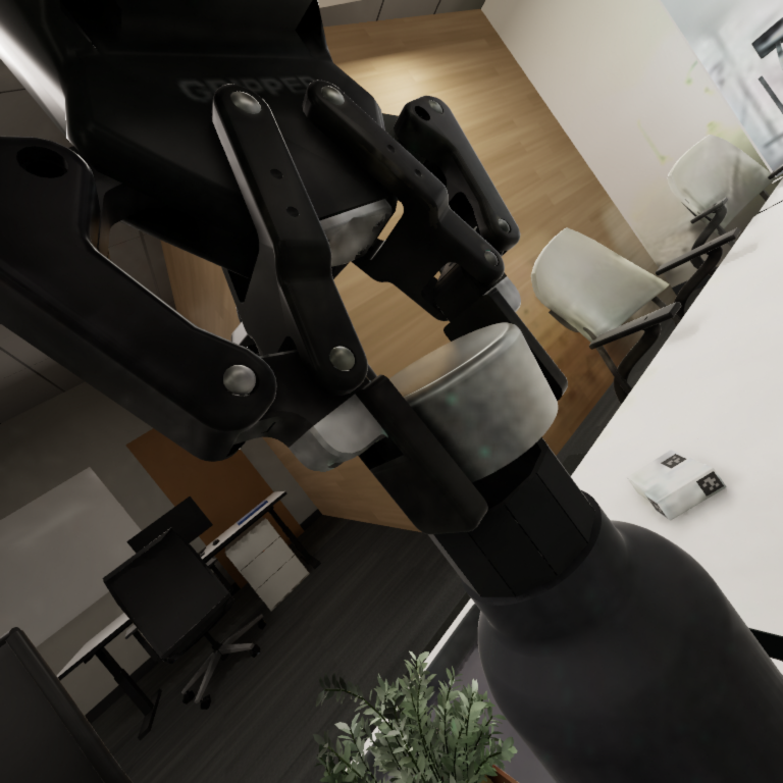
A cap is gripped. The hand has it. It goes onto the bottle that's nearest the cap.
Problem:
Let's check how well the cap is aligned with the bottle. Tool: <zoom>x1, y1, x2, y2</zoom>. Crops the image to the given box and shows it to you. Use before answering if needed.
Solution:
<zoom>360, 310, 670, 620</zoom>
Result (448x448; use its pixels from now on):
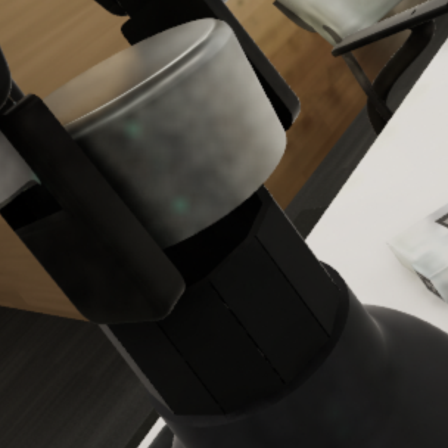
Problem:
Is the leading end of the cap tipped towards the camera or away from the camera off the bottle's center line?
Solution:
away
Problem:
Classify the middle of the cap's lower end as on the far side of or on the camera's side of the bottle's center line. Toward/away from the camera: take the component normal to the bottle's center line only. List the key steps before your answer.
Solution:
Leading end at (160, 184), bottle at (173, 244)
Gap along the axis ≈ 12.3 mm
Pushed straight on, it lands at (196, 233)
Its miss has a component of 4.9 px towards the camera
Scale that way ≈ 1.91 px/mm
Offset = 4.9 / 1.91 = 2.6 mm
So: camera's side
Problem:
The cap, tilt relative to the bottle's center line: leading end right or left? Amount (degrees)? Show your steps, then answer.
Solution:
Leading end at (160, 184)
20 mm back along its center line: (110, 98)
If it were straight, that would be at (100, 103)
The difference has a component of 11.2 px right
At about 5.2 px/mm, that's 11.2 / 5.2 = 2.2 mm
Its rear end leans asin(2.2 / 20) = 6° that way, so its leading end points left
So: 6 degrees left
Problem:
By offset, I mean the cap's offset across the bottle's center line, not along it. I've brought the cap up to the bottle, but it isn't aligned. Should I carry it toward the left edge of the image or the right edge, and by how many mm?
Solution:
The left edge, 5.1 mm
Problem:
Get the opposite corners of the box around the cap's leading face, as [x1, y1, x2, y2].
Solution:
[51, 117, 287, 268]
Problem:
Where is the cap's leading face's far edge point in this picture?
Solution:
(136, 154)
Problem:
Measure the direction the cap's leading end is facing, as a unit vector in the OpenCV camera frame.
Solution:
[0.51, 0.85, 0.16]
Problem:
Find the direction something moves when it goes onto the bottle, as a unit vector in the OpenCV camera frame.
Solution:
[0.60, 0.80, 0.05]
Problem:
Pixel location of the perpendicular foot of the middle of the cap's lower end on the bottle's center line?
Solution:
(137, 196)
